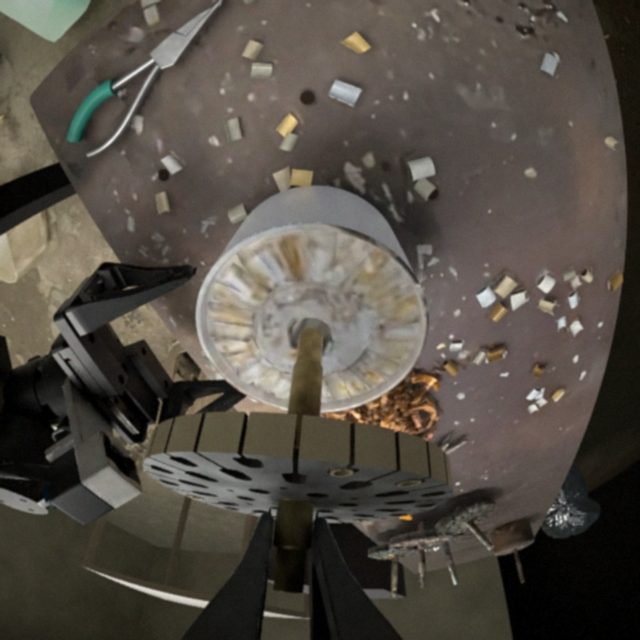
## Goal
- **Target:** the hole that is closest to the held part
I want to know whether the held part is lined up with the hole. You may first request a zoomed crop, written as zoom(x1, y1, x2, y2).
zoom(230, 260, 380, 410)
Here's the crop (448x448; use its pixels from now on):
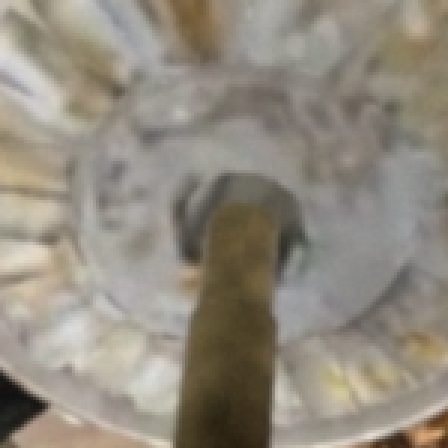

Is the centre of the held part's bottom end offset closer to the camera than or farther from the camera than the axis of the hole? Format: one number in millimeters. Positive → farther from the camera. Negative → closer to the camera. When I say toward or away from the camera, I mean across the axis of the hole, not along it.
-2.7

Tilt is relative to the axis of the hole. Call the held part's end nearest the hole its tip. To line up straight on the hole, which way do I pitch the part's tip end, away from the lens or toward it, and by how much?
Away from the lens, 13°

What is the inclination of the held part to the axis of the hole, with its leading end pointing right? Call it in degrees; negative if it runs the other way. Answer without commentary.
+2

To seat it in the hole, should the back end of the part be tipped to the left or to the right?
right

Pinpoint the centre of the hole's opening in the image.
(242, 229)

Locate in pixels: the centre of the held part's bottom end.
(242, 225)

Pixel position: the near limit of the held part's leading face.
(244, 201)

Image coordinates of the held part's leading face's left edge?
(207, 222)

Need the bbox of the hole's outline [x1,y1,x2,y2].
[176, 174, 309, 279]

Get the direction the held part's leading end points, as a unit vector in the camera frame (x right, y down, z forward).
[0.06, -0.74, 0.67]

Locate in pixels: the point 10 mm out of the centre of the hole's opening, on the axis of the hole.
(240, 263)

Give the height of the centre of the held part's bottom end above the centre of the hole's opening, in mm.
2.1

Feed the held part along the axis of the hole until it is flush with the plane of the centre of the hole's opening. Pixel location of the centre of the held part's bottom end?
(243, 218)

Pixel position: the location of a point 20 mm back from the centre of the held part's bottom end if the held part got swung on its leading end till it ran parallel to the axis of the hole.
(238, 298)
